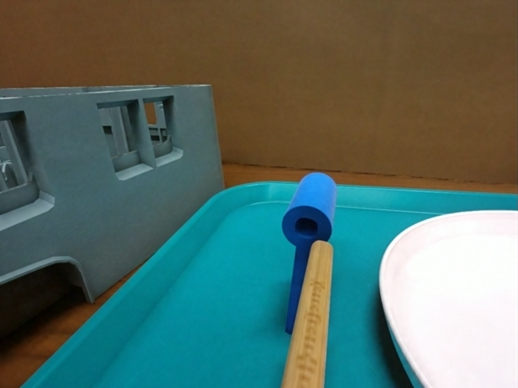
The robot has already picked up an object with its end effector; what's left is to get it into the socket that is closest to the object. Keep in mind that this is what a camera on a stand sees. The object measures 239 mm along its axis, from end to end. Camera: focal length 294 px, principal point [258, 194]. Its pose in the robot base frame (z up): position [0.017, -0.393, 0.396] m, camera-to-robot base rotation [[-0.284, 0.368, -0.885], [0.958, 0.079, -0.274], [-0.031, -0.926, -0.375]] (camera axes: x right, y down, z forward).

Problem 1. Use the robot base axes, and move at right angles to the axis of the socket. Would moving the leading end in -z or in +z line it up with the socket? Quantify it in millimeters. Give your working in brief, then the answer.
Move right ≈ -6.7 mm, along [0.00, 0.99, -0.16]
Move away from the camera ≈ -1.6 mm, along [0.00, -0.16, -0.99]
z: -6.7 × -0.16 + -1.6 × -0.99 = 2.7 mm
So: +z, 2.7 mm
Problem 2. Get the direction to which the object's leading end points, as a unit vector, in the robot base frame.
[-1.00, -0.02, -0.03]
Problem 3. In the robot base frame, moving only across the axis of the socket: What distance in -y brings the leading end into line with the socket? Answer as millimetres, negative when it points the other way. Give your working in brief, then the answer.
Move right ≈ -6.7 mm, along [0.00, 0.99, -0.16]
Move away from the camera ≈ -1.6 mm, along [0.00, -0.16, -0.99]
y: -6.7 × 0.99 + -1.6 × -0.16 = -6.4 mm
So: 6.4
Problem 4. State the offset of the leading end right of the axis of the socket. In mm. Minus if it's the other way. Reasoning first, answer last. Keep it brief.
Leading end at [321, 248], socket at [306, 228]
Gap along the axis ≈ 8.0 mm
Pushed straight in, it lands at [324, 236]
Its miss has a component of 19.4 px right
Scale that way ≈ 2.89 px/mm
Offset = 19.4 / 2.89 = 6.7 mm
So: 6.7
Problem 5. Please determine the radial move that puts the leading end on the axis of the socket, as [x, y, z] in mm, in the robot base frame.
[0.0, -6.4, 2.6]
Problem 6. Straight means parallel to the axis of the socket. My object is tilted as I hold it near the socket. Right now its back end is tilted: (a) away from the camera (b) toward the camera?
b
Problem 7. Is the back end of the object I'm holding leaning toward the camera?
Yes.
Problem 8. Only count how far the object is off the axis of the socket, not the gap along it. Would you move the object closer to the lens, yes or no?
Yes
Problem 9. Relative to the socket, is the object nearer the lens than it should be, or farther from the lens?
Farther
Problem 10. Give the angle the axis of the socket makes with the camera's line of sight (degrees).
29°
